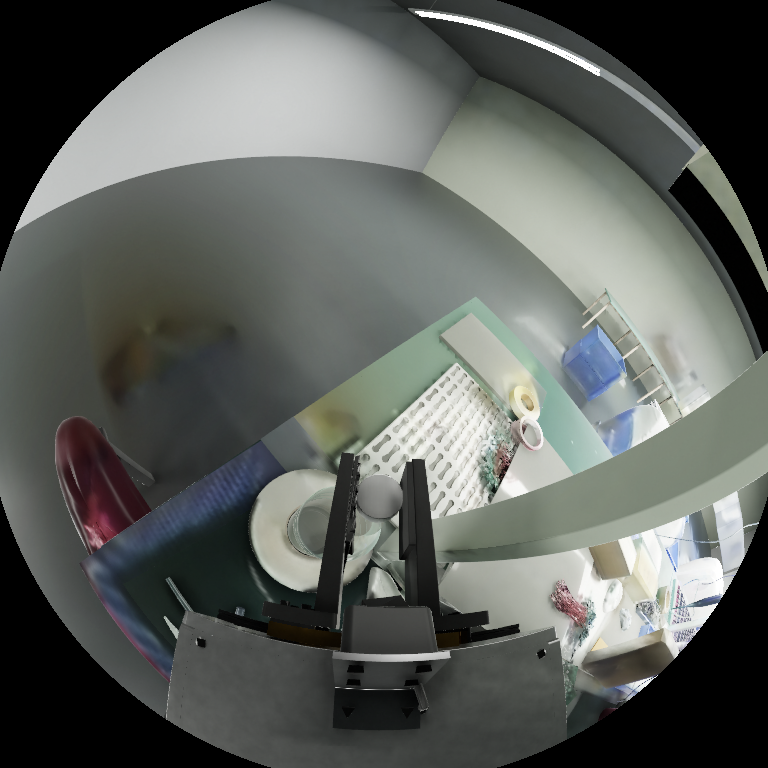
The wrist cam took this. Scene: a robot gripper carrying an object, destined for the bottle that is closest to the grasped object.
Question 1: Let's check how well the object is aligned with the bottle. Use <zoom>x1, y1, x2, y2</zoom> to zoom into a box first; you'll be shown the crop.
<zoom>330, 440, 440, 550</zoom>
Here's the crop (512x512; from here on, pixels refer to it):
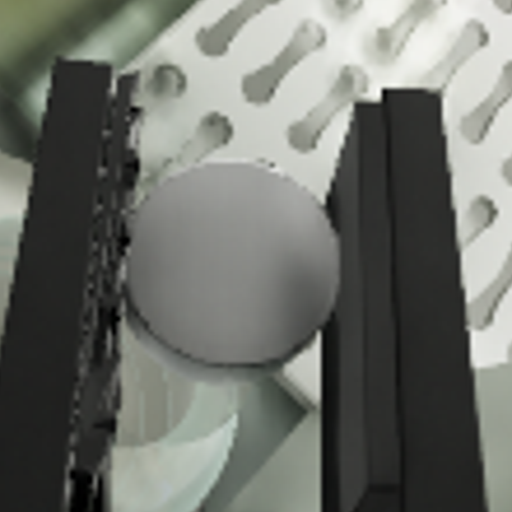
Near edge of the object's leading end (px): (125, 324)
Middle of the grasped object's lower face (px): (221, 287)
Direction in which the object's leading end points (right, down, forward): [-0.11, 0.60, 0.79]
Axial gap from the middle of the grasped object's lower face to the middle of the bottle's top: 7.2 mm
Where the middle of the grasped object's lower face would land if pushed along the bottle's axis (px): (200, 295)
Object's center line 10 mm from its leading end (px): (229, 268)
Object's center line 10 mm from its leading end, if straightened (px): (253, 274)
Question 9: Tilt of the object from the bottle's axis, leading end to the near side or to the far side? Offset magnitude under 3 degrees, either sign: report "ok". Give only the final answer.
Far side
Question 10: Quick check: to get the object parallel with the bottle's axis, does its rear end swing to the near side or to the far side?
Far side
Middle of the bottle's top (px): (170, 358)
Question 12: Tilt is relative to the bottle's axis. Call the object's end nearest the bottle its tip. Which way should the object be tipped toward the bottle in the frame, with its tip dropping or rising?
rising
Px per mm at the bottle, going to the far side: 7.6
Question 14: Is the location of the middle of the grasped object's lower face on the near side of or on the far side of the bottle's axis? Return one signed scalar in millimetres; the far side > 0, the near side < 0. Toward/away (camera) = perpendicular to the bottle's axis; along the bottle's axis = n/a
6.7
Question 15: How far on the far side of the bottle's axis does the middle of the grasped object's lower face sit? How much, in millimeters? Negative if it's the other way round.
6.7
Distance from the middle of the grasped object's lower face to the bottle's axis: 9.2 mm
